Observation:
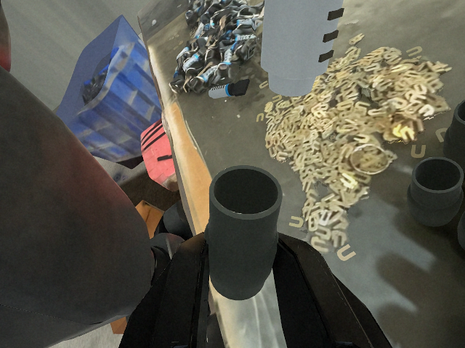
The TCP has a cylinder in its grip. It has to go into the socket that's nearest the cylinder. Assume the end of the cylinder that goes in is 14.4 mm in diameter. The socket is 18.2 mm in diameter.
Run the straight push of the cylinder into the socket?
No. Shift the cylinder 8 mm left and 8 mm closer to the camera. Then push it straight in.
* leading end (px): (290, 86)
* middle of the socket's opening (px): (246, 188)
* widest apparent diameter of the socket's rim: 65 px
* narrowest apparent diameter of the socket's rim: 46 px
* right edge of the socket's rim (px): (278, 192)
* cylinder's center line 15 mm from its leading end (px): (301, 13)
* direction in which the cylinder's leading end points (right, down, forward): [0.01, 0.73, 0.68]
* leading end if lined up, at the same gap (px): (253, 99)
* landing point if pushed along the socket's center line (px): (274, 172)
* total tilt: 2.1°
